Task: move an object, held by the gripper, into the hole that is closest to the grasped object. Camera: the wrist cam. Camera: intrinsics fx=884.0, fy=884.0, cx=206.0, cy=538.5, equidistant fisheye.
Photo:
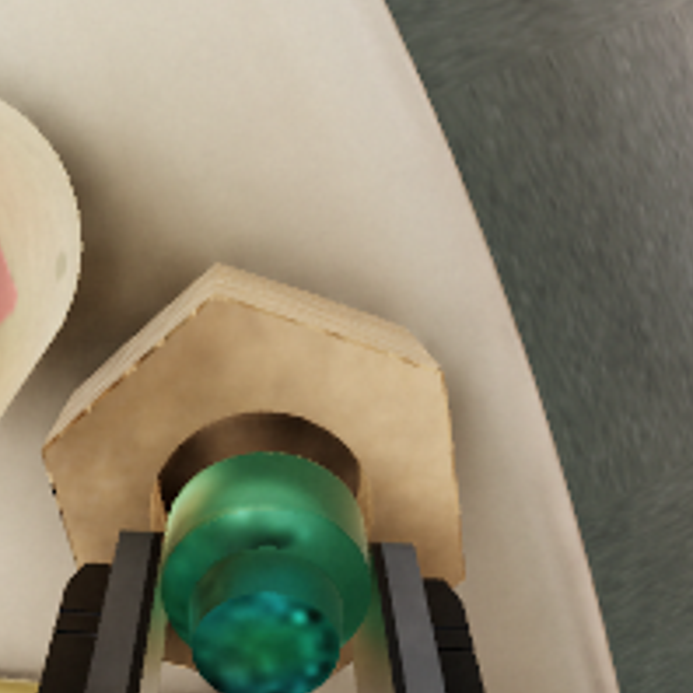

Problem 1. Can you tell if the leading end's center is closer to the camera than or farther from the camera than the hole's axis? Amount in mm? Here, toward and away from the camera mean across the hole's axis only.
farther, 1.9 mm
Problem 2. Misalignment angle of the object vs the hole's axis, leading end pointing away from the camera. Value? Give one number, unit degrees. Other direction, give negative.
-7.8
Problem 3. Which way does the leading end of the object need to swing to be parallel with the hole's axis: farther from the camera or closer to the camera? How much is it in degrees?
farther, 7.8°
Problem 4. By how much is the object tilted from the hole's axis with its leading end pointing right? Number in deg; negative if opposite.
2.7
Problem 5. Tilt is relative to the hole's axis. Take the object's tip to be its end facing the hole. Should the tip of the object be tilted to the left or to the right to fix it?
The tip should be tilted to the left.
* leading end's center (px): (265, 535)
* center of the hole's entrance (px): (262, 518)
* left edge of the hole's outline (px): (150, 527)
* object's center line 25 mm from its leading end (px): (264, 636)
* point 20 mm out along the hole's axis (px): (266, 577)
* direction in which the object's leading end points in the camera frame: [0.06, -0.56, 0.83]
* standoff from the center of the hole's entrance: 2.4 mm
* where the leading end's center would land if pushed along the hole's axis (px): (265, 528)
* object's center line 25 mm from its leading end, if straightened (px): (272, 616)
